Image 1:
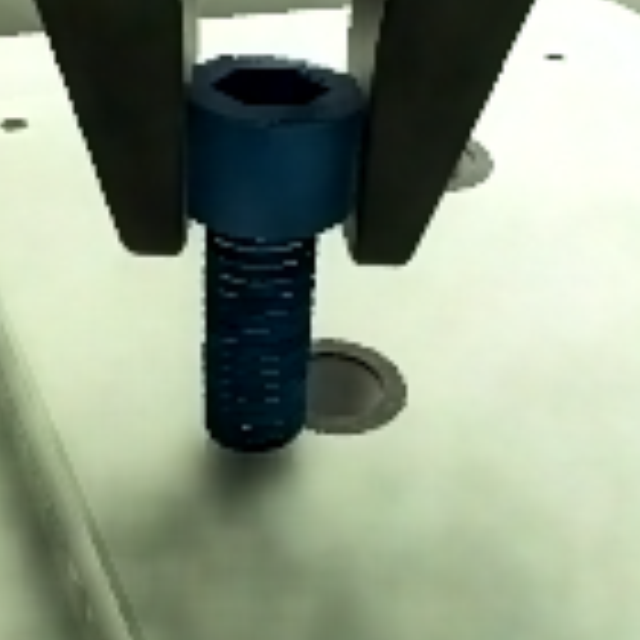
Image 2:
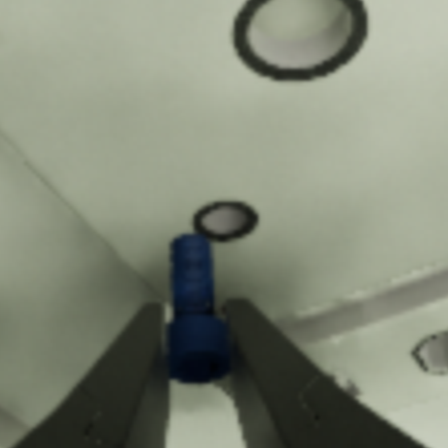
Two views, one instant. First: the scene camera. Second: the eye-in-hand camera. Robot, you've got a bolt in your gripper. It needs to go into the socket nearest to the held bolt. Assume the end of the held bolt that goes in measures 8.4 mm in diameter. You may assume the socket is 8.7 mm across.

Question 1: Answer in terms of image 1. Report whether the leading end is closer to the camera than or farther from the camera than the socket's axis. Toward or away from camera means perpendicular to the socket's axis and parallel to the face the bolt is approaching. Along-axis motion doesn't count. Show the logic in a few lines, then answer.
Image 1: leading end at [254, 422], socket at [333, 383]
Image 2: leading end at [191, 245], socket at [225, 221]
Let g be the gap along the axis, d the offset away from image 1's camera, and s the offset to the right in image 1
s ≈ -6.4 mm
In image 1 it looks -3.9 mm out along the axis: 0.77 g + 0.64 d + 0.03 s = -3.9
In image 2 it looks 4.1 mm out along the axis: 0.78 g - 0.61 d + 0.08 s = 4.1
Solving: g = 0.7 mm, d = -6.7 mm
Answer: closer
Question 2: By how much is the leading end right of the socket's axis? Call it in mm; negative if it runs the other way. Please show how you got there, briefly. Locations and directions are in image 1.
Leading end at [254, 422], socket at [333, 383]
Gap along the axis ≈ 0.7 mm
Pushed straight in, it lands at [253, 428]
Its miss has a component of 75.3 px left
Scale that way ≈ 11.77 px/mm
Offset = 75.3 / 11.77 = 6.4 mm
Answer: -6.4
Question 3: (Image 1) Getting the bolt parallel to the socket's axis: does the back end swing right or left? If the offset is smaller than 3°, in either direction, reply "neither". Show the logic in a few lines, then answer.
Leading end at [254, 422]
20 mm back along its center line: [267, 206]
If it were straight, that would be at [267, 208]
The difference has a component of 0.4 px left
At about 14.26 px/mm, that's 0.4 / 14.26 = 0.0 mm
Its back end leans asin(0.0 / 20) = 0° that way
Answer: neither
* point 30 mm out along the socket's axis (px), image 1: [372, 55]
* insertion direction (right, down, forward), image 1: [-0.08, 0.84, 0.54]
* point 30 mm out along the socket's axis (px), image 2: [237, 353]
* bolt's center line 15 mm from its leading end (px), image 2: [195, 306]
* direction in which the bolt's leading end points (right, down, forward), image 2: [-0.08, -0.61, 0.79]
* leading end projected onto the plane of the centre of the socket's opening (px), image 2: [191, 242]
